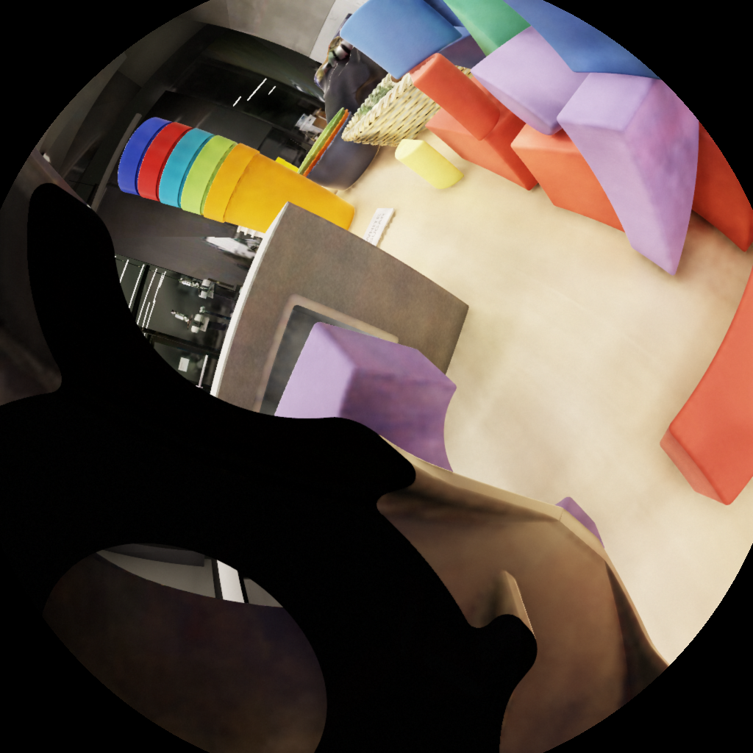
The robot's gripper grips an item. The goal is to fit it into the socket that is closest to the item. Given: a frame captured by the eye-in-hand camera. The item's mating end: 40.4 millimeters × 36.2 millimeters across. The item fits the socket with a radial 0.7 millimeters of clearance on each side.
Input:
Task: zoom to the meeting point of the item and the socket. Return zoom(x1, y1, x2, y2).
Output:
zoom(210, 230, 490, 510)
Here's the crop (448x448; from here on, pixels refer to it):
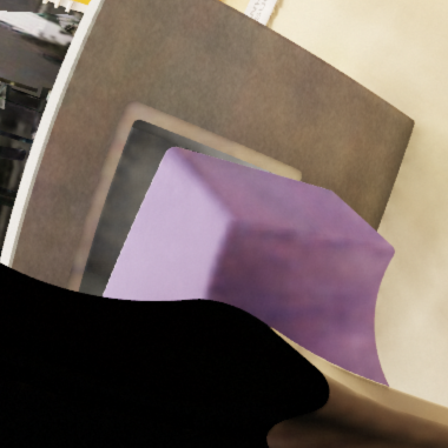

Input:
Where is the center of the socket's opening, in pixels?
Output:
(184, 246)

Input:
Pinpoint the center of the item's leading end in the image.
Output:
(208, 265)

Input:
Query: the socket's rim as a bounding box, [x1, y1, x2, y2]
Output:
[69, 117, 290, 348]

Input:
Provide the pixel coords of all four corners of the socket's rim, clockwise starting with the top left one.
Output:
(134, 117), (290, 179), (227, 348), (69, 322)

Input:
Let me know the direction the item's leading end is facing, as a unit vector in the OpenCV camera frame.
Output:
[-0.52, -0.60, 0.61]

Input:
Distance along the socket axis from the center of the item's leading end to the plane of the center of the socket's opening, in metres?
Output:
0.0150 m

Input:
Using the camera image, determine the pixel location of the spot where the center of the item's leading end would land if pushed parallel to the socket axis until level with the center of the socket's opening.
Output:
(179, 242)

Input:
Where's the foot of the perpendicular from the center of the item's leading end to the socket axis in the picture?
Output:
(214, 270)

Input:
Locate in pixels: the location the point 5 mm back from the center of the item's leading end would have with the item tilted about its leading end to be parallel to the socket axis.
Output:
(220, 274)

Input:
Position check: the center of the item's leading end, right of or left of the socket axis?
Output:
Left

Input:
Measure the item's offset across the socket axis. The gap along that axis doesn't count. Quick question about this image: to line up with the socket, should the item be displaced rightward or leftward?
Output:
It should be displaced rightward.

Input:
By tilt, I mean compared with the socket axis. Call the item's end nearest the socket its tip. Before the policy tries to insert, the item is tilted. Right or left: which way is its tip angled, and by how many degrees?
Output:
Left, 4 degrees

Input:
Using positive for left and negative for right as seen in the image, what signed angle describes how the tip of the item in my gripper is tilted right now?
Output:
4°

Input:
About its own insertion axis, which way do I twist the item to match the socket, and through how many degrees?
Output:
Clockwise, through 4 degrees.

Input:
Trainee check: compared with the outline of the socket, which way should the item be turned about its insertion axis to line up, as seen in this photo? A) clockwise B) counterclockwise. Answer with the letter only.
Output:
A

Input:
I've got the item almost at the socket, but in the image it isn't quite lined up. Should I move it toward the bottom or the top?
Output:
bottom

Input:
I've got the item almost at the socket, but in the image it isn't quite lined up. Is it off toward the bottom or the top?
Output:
top

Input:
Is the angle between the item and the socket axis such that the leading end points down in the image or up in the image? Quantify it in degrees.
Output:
23 degrees up

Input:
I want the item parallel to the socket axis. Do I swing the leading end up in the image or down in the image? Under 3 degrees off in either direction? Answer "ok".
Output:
Down

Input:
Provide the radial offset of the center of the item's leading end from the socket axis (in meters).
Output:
0.0015
